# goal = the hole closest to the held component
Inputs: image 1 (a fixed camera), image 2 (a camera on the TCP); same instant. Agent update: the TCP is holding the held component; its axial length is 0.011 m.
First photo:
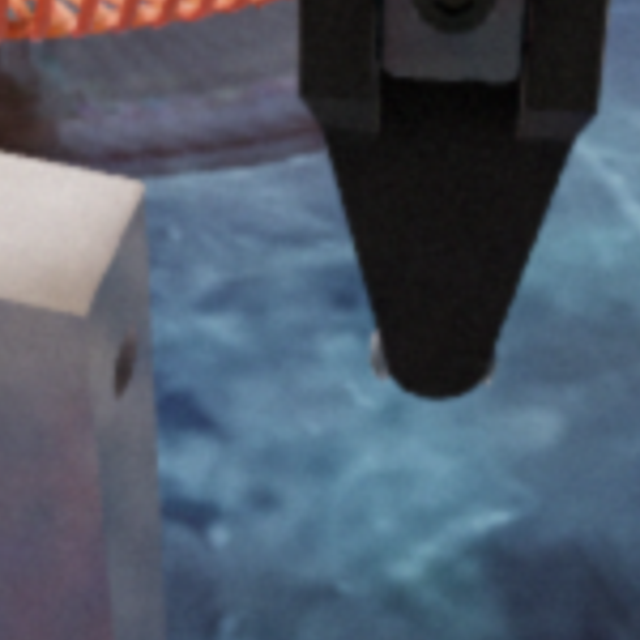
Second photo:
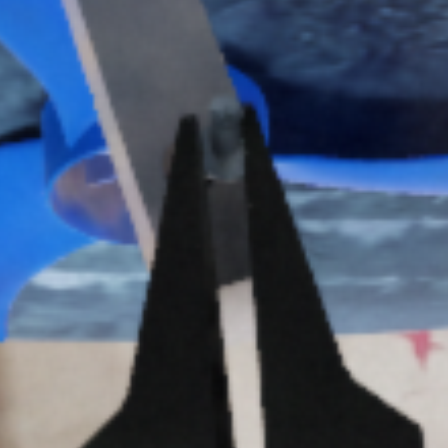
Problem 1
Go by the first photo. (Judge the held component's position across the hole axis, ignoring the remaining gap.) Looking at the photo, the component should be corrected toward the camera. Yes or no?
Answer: No
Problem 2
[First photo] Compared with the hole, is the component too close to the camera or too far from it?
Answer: Too close
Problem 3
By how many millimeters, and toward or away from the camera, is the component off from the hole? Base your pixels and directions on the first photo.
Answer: 8.7 mm toward the camera.
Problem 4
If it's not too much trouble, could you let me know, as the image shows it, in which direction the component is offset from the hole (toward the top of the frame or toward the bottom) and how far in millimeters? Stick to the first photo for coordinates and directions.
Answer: Toward the top of the frame, 6.2 mm
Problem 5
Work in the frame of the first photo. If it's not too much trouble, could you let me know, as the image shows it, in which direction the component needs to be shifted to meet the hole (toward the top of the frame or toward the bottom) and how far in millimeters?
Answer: Toward the bottom of the frame, 6.2 mm
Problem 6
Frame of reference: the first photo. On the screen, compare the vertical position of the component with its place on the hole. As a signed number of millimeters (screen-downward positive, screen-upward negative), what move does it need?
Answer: +6.2 mm
